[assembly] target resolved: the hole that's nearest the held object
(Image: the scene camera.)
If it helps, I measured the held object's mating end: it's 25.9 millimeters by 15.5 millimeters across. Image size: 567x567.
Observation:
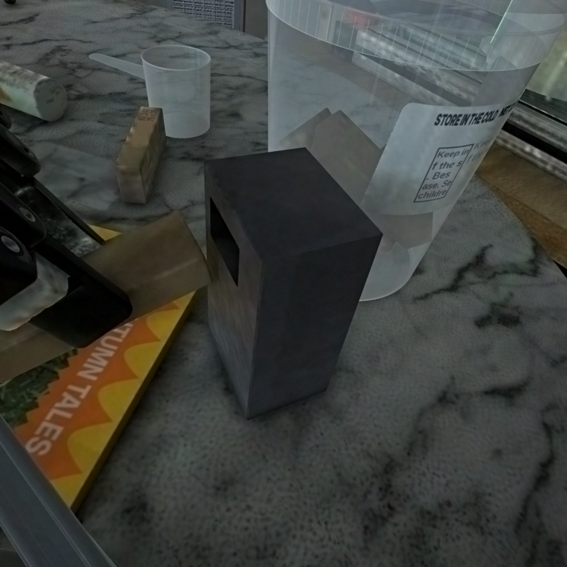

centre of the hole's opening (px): [223, 241]
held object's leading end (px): [196, 245]
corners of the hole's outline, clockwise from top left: [209, 195], [239, 248], [237, 288], [210, 234]
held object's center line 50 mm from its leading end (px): [56, 306]
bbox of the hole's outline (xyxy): [209, 195, 239, 288]
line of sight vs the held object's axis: 86°
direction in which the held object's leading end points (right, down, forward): [0.88, -0.42, 0.22]
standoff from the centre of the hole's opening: 4.7 mm
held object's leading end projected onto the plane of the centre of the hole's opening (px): [209, 242]
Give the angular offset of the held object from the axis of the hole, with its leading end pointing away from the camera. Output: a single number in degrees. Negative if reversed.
-7
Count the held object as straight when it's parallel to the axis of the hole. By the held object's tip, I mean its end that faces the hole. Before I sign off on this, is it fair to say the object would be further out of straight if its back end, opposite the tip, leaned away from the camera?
Yes
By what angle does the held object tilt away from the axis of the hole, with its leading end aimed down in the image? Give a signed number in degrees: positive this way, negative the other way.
-12
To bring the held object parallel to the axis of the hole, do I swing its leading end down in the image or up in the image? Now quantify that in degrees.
down, 12°
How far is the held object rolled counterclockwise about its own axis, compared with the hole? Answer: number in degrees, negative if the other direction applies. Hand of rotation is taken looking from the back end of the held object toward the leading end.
-4
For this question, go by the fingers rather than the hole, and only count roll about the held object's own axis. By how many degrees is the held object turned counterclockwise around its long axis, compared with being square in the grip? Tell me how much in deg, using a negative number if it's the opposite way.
-8
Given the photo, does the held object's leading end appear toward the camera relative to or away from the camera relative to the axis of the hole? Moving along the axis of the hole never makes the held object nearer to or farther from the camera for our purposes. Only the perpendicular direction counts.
away
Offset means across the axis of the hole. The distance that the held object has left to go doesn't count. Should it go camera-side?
Yes.
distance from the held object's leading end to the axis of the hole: 20.6 mm
